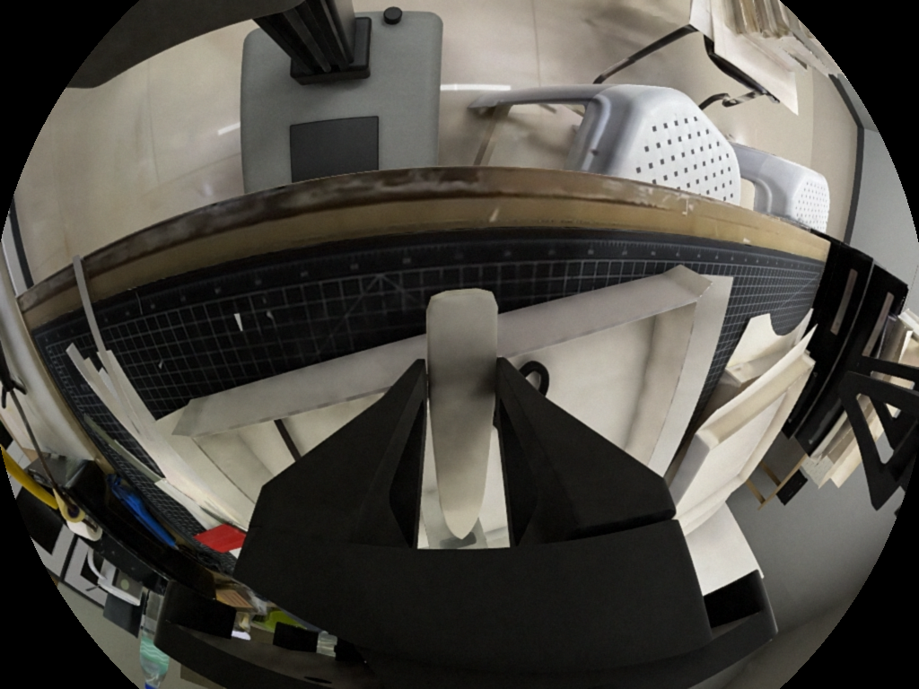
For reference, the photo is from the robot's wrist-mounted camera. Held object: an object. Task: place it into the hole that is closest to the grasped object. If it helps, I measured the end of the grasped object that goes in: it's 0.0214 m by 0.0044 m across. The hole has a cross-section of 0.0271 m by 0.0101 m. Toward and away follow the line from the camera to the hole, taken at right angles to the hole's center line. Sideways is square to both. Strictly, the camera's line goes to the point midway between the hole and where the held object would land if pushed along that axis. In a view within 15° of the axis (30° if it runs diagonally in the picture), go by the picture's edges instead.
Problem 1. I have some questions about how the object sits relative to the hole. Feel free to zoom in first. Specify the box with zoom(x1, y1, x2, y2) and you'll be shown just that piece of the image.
zoom(400, 470, 510, 580)
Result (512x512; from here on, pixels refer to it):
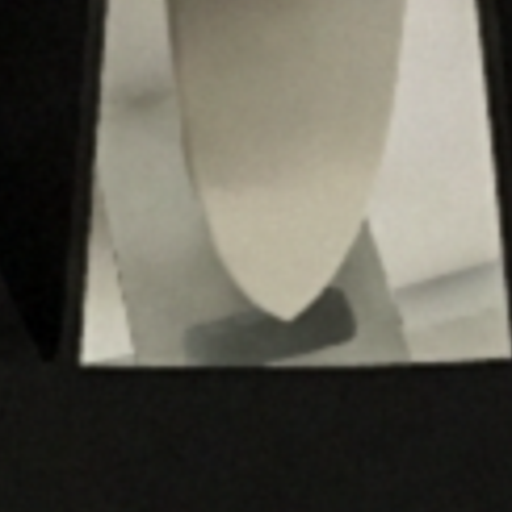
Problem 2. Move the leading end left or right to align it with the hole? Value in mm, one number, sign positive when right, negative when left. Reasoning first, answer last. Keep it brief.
Leading end at (285, 311), hole at (268, 334)
Gap along the axis ≈ 7.8 mm
Pushed straight in, it lands at (293, 328)
Its miss has a component of 25.4 px right
Scale that way ≈ 6.41 px/mm
Offset = 25.4 / 6.41 = 4.0 mm
Answer: -4.0
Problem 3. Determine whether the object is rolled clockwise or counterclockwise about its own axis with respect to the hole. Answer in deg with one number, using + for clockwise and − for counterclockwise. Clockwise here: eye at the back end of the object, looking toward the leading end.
3
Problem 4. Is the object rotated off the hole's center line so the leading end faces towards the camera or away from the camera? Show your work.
Leading end at (285, 311)
50 mm back along its center line: (287, 172)
If it were straight, that would be at (216, 170)
The difference has a component of 28.5 px towards the camera
At about 6.77 px/mm, that's 28.5 / 6.77 = 4.2 mm
Its back end leans asin(4.2 / 50) = 5° that way, so its leading end points away from the camera
Answer: away
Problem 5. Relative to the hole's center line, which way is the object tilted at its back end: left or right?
right
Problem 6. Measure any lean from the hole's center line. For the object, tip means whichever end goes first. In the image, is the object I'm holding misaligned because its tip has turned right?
No
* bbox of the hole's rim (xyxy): [183, 289, 355, 378]
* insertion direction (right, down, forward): [0.17, 0.82, 0.55]
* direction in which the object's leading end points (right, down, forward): [0.00, 0.82, 0.57]
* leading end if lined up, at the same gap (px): (259, 317)
